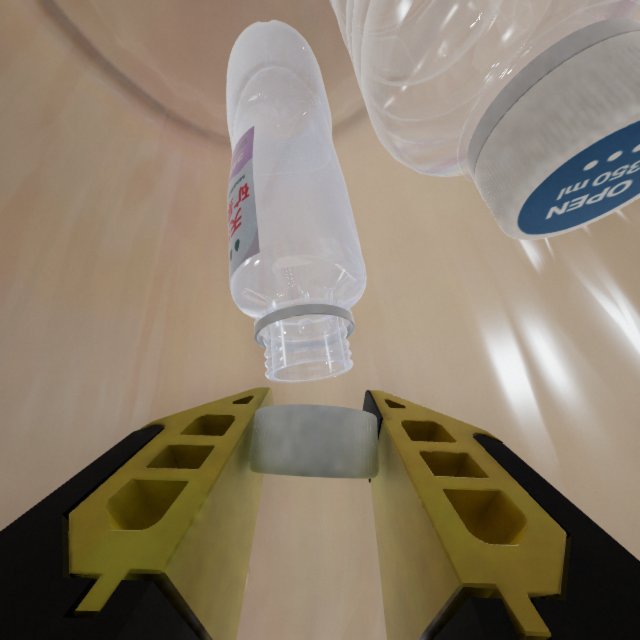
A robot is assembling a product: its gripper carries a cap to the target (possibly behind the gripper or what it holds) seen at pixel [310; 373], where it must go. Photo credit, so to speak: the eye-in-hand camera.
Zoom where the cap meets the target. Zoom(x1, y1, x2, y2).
zoom(200, 320, 420, 540)
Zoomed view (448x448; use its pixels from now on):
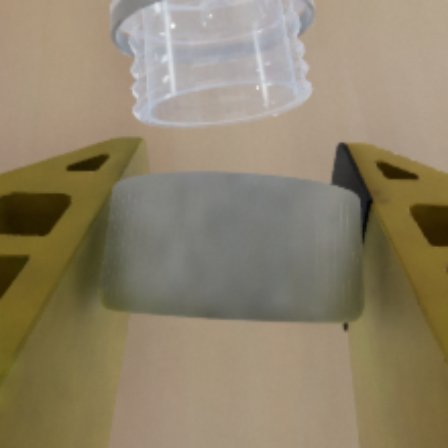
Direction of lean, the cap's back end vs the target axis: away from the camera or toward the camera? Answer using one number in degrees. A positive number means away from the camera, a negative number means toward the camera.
-5
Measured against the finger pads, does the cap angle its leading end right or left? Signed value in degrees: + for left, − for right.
-1
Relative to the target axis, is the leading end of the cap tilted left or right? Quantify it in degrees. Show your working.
Leading end at (236,196)
10 mm back along its center line: (232,274)
If it were straight, that would be at (245,273)
The difference has a component of 13.2 px left
At about 7.41 px/mm, that's 13.2 / 7.41 = 1.8 mm
Its back end leans asin(1.8 / 10) = 10° that way, so its leading end points right
Answer: Right, 10 degrees
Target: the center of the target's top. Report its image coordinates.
(224,108)
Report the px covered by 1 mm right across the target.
6.3
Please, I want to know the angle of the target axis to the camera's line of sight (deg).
77 degrees
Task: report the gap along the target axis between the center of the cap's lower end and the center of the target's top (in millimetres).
13.7 mm
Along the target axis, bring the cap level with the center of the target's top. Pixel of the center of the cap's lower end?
(225,103)
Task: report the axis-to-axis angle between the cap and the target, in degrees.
11 degrees
